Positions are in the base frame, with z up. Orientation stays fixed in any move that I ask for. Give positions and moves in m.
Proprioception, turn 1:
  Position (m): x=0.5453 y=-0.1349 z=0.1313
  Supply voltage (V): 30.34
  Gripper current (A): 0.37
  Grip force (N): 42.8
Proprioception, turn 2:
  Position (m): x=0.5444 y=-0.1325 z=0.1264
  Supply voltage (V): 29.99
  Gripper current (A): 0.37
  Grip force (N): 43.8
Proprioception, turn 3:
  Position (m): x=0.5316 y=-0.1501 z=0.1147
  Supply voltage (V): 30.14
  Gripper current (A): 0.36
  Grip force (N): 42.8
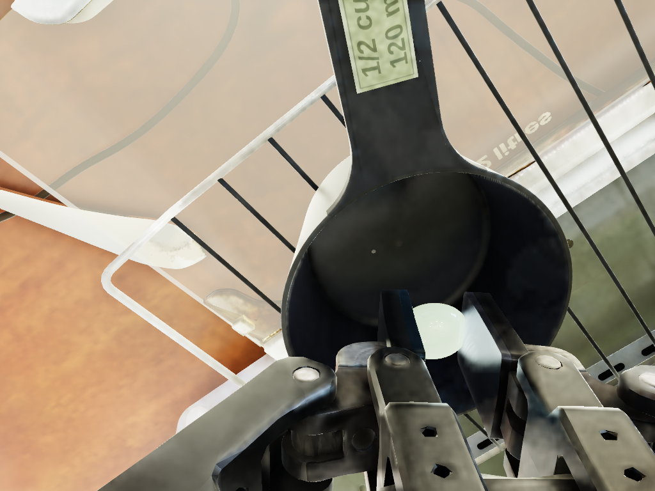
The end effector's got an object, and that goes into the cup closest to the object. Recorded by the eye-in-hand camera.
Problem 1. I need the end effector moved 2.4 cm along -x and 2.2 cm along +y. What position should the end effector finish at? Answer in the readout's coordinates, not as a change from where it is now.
x=0.5076 y=-0.1281 z=0.1147

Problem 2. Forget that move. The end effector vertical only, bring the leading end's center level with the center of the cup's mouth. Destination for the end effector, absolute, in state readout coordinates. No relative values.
x=0.5316 y=-0.1501 z=0.1116

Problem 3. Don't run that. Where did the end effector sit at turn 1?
x=0.5453 y=-0.1349 z=0.1313

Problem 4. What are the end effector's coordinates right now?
x=0.5316 y=-0.1501 z=0.1147

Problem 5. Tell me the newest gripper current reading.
0.36 A
